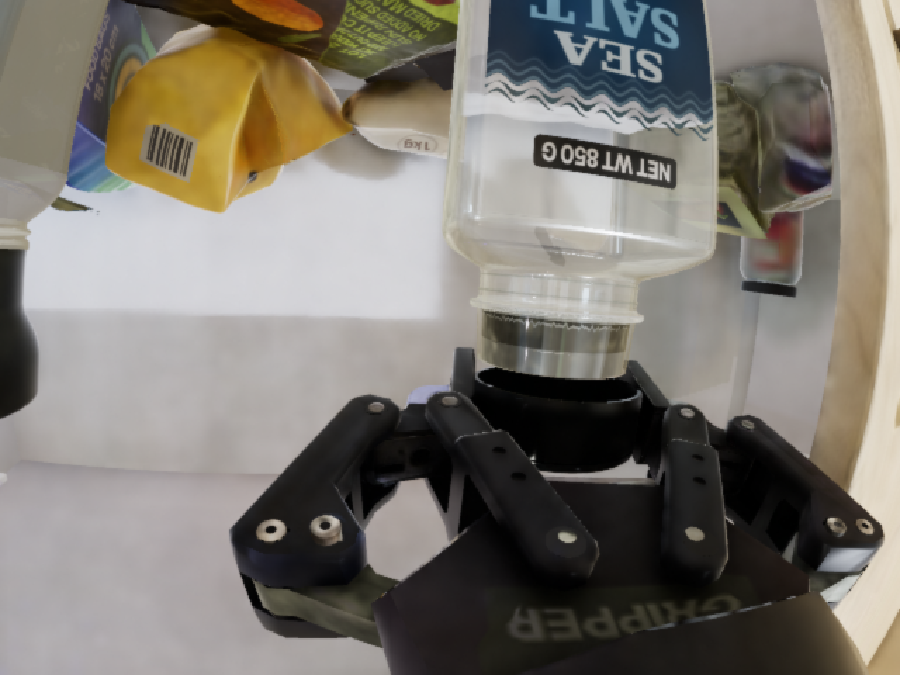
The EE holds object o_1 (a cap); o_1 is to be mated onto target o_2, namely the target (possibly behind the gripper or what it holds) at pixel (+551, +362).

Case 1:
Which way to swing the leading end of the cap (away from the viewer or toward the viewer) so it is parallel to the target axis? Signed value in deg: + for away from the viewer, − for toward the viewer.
-0.9
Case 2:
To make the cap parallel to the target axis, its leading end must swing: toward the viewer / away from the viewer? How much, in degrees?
0.9° toward
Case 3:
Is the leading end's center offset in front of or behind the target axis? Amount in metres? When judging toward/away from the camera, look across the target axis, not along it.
Unclear from this view: somewhere between 0.013 m in front and 0.001 m in front. A closer look or another angle would help.
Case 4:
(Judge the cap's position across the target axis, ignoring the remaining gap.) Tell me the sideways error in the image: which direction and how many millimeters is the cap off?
Right, 3 mm
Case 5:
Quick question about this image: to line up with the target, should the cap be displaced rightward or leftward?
It should be displaced leftward.
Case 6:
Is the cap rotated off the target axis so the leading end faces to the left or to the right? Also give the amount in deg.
0.4° left
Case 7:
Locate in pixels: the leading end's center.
(557, 381)
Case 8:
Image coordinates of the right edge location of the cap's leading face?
(641, 389)
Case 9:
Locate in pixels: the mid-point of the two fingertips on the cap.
(545, 372)
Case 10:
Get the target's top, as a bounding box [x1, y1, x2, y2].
[476, 349, 625, 379]
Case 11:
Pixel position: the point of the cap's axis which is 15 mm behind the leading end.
(552, 426)
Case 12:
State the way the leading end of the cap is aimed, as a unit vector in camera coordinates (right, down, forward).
[0.07, -0.99, -0.12]
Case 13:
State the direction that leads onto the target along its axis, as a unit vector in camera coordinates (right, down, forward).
[0.07, -0.99, -0.13]
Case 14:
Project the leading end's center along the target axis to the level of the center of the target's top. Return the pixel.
(559, 365)
